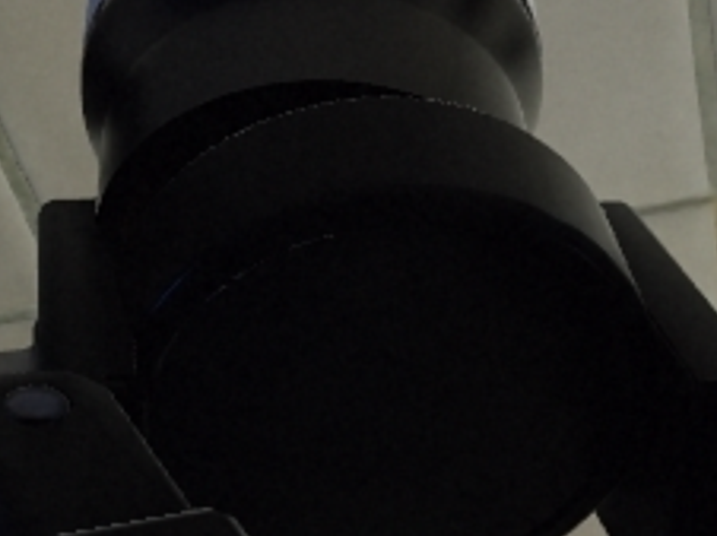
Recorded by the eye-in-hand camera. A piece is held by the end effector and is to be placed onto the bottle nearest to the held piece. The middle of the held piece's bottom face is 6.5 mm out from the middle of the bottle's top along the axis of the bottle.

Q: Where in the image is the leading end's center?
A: (360, 312)
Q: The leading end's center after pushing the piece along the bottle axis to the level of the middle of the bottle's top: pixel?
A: (357, 258)
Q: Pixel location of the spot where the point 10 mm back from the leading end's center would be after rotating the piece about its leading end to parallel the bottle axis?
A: (365, 402)
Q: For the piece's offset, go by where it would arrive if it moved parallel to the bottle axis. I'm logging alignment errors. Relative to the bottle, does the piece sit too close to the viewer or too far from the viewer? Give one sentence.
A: It sits too far from the viewer.
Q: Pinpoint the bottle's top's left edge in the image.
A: (92, 259)
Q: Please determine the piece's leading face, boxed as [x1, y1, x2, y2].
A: [103, 93, 616, 499]
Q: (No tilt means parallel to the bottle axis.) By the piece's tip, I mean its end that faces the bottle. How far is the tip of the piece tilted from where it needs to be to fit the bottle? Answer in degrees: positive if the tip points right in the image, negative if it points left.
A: -6°
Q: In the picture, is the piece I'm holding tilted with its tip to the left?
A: Yes
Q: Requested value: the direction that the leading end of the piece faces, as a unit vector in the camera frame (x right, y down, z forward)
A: [-0.05, -0.57, 0.82]
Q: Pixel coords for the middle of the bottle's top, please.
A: (314, 250)
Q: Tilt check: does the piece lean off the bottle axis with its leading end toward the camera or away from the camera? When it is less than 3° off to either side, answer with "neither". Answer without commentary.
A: away
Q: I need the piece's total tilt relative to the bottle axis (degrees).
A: 10°
